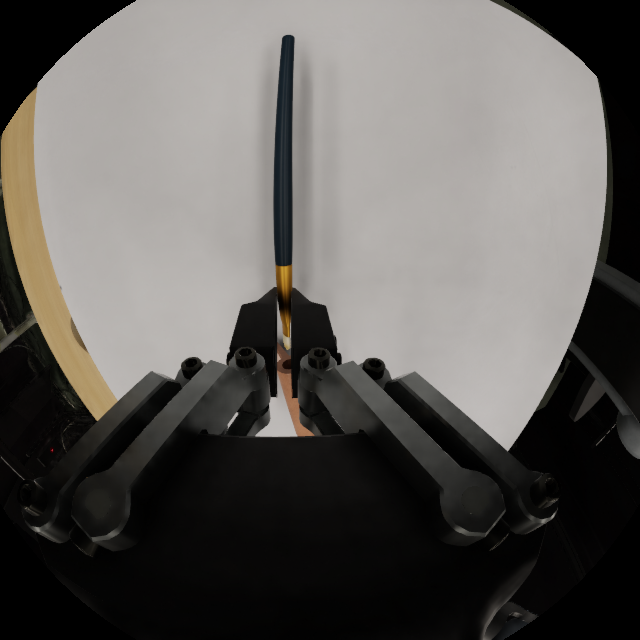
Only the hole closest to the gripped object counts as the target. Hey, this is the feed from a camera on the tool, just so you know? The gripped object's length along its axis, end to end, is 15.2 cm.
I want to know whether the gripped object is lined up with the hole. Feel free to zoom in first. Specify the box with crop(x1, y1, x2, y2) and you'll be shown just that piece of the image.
crop(250, 300, 350, 400)
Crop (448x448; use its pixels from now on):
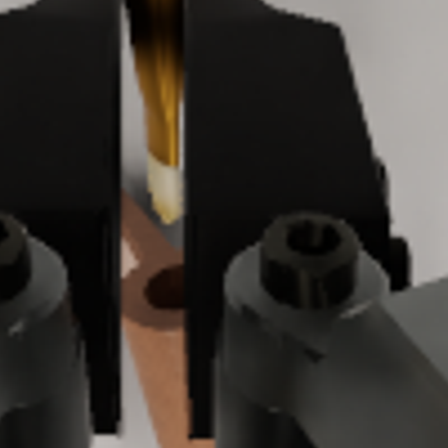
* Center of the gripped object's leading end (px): [166, 221]
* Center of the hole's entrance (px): [179, 287]
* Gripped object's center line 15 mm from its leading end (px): [160, 104]
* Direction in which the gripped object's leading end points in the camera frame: [-0.02, 0.89, 0.46]
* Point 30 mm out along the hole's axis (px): [127, 60]
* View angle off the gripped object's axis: 56°
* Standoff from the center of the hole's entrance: 8.3 mm
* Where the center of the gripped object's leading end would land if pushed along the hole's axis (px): [180, 277]
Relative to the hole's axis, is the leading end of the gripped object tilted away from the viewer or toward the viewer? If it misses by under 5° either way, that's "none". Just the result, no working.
none
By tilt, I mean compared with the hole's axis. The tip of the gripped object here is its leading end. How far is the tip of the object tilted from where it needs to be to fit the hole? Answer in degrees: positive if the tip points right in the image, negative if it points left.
-8°
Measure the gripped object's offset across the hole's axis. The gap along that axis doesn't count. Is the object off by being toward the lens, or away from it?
Away from the lens, 1.8 mm.
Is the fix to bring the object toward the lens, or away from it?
Toward the lens, 1.8 mm.
